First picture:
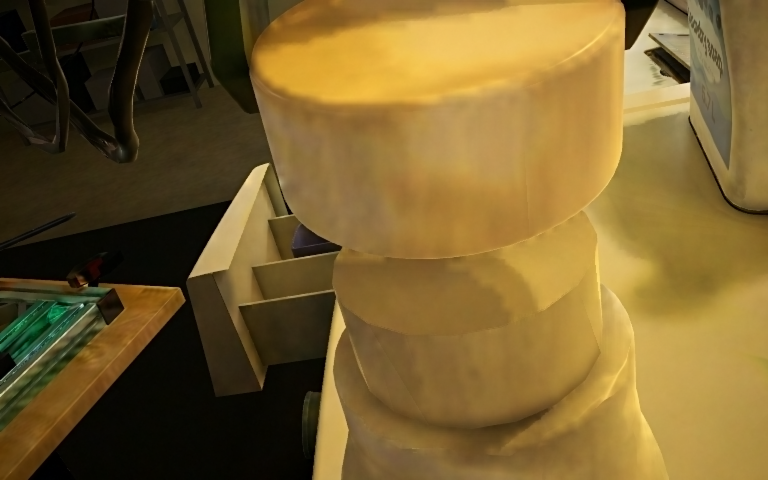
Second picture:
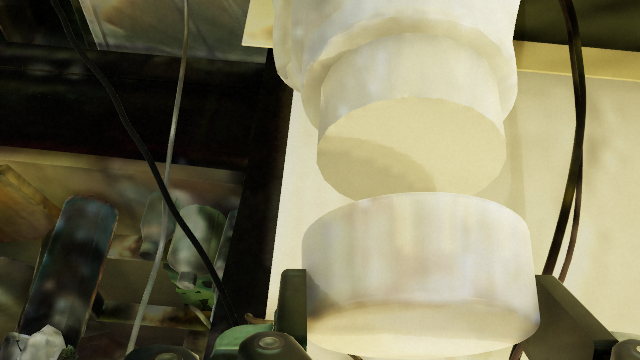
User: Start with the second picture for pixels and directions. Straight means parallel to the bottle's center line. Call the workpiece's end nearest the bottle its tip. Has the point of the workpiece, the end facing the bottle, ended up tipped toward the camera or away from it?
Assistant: Toward the camera
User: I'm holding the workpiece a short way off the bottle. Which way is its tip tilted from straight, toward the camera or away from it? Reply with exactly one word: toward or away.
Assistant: toward
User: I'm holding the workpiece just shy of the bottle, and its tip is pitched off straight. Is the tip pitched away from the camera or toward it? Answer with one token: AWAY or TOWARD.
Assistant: TOWARD
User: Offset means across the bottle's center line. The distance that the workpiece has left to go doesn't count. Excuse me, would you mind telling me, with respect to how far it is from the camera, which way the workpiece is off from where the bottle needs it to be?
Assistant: Too far from the camera
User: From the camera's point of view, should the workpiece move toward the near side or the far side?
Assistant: Toward the near side.
